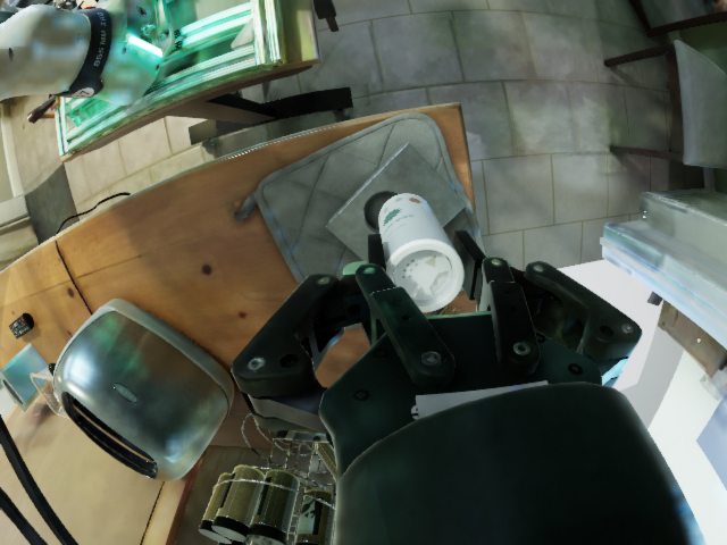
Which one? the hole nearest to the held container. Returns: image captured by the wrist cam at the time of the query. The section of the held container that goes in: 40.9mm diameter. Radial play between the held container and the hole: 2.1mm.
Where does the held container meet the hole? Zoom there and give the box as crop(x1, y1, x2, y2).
crop(300, 130, 500, 330)
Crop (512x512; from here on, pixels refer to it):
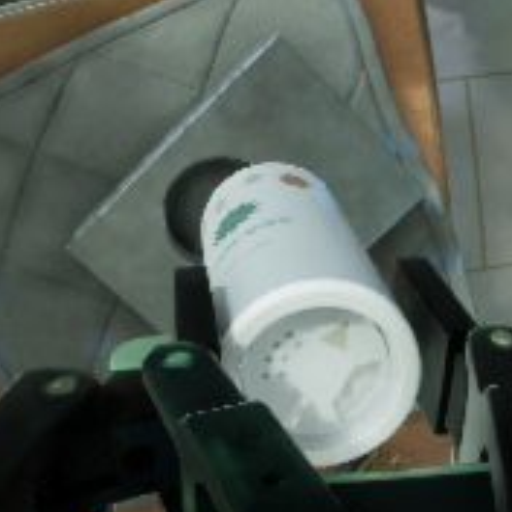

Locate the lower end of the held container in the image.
(271, 229)

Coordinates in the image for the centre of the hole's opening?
(221, 215)

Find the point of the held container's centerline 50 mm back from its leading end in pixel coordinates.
(293, 300)

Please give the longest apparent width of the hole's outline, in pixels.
118 px

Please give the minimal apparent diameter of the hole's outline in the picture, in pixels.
113 px

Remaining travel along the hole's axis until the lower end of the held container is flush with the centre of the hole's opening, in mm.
Can't tell exactly when looking along the axis: probably 61 to 93 mm. A side view would help.

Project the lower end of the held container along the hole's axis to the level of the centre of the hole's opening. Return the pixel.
(253, 183)

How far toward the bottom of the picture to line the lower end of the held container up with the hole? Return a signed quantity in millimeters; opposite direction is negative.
13

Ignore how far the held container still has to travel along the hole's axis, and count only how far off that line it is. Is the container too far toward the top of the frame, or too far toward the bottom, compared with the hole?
Too far toward the top

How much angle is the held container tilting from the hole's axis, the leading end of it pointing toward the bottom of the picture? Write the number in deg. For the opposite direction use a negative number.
-5

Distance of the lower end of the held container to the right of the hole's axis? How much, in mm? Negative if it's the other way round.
12

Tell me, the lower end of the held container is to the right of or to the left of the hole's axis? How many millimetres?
Right, 12 mm

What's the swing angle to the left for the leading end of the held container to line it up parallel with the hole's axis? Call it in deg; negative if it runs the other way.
-1
